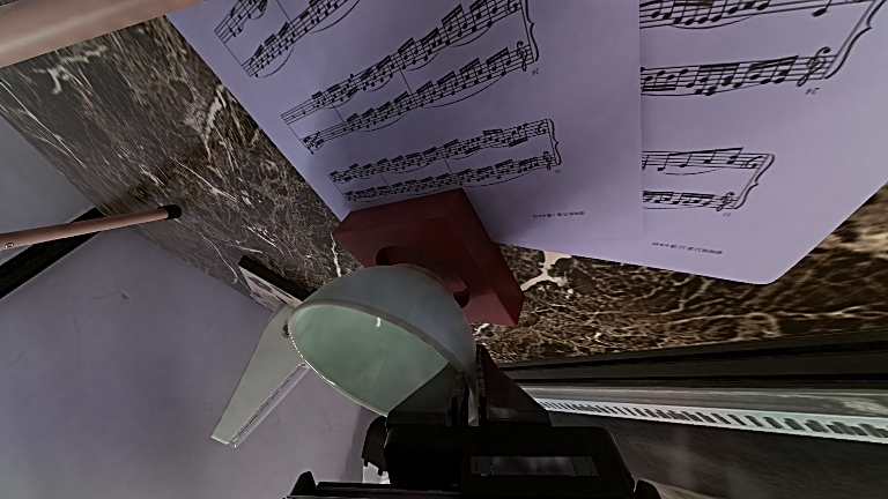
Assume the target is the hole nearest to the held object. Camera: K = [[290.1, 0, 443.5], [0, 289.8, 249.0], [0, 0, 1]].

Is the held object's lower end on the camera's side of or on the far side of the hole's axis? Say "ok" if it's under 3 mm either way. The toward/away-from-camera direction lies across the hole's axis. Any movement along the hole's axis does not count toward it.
ok
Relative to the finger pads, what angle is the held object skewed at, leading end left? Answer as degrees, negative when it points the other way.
-14
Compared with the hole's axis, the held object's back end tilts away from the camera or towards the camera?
towards
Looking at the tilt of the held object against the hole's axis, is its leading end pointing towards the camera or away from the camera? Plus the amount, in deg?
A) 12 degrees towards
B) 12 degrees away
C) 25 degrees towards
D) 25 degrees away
B
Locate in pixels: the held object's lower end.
(417, 293)
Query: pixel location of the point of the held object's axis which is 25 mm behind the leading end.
(403, 321)
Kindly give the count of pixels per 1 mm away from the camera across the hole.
0.6
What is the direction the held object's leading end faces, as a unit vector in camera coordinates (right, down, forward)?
[0.30, -0.62, 0.72]
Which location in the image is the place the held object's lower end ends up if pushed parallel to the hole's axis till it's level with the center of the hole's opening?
(422, 282)
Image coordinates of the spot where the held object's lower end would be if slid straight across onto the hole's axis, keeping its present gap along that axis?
(415, 291)
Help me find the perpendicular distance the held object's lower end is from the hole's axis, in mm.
1.9
